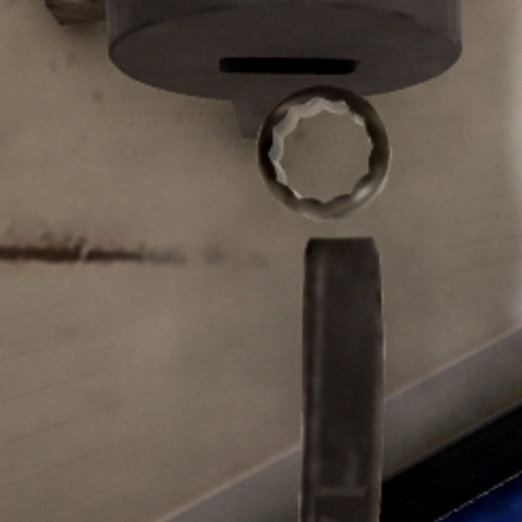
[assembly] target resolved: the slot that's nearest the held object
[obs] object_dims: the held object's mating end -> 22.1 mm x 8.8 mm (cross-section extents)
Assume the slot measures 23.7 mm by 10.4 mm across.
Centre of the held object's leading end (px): (325, 88)
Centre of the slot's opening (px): (289, 66)
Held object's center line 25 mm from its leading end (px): (322, 238)
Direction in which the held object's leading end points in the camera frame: [0.03, -1.00, -0.05]
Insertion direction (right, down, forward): [-0.04, -1.00, -0.07]
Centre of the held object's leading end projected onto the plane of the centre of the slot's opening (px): (324, 58)

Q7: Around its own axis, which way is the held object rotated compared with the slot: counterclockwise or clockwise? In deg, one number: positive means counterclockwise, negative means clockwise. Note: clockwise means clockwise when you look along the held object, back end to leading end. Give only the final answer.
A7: +16

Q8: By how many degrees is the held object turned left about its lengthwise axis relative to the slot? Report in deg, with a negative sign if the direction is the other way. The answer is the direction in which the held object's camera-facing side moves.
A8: +16

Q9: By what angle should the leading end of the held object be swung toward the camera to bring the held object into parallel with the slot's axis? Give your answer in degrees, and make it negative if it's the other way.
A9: +1

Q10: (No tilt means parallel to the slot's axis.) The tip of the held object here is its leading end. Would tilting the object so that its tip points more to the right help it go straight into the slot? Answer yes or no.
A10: no

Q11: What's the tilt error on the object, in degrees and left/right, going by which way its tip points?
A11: 4° right

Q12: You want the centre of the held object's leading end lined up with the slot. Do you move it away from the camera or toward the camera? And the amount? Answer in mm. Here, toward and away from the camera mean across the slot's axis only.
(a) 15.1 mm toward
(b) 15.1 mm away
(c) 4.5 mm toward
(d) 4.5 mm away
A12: d
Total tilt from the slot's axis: 4 deg
